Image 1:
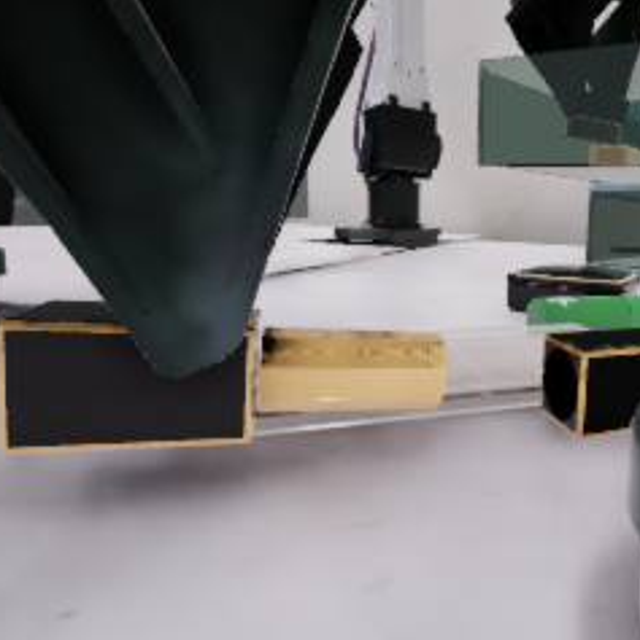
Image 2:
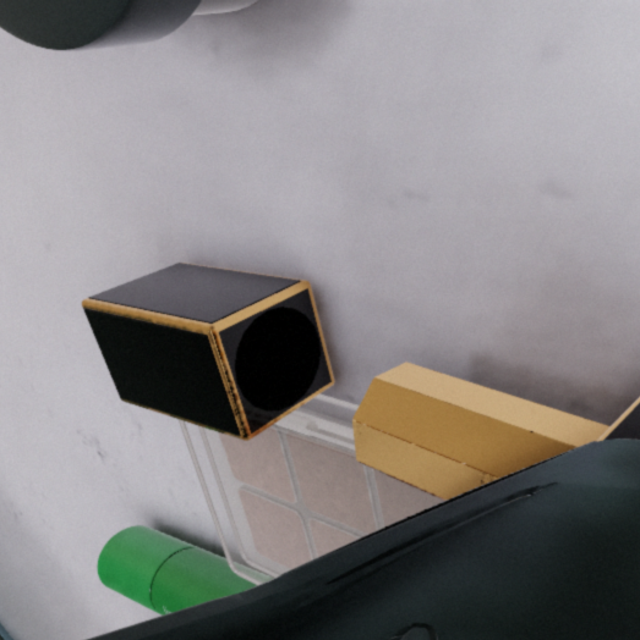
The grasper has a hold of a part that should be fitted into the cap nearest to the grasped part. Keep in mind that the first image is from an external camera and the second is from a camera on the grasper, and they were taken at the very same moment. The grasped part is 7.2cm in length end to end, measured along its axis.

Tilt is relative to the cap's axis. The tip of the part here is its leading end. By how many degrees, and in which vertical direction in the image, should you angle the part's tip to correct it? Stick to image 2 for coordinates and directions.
5° down
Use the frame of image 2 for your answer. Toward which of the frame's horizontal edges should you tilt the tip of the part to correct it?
Toward the bottom edge
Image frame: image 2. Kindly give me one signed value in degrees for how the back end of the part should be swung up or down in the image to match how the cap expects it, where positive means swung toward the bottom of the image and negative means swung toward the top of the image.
-5°
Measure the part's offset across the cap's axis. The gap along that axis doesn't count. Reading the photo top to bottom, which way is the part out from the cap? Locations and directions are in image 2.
Toward the bottom
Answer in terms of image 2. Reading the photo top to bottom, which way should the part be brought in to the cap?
Toward the top
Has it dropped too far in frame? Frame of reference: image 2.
Yes
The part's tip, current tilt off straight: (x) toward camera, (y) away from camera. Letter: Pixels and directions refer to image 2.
y
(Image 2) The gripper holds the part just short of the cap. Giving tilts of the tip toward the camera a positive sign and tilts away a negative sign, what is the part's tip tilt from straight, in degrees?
-2°
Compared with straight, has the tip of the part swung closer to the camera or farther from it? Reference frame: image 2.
farther
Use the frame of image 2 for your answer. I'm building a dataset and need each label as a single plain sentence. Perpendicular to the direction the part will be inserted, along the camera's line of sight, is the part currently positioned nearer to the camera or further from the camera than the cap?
It is positioned nearer to the camera.
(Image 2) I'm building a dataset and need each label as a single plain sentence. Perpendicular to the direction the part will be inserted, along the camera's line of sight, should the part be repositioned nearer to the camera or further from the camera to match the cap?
It should be repositioned further from the camera.
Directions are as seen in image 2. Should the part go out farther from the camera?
Yes
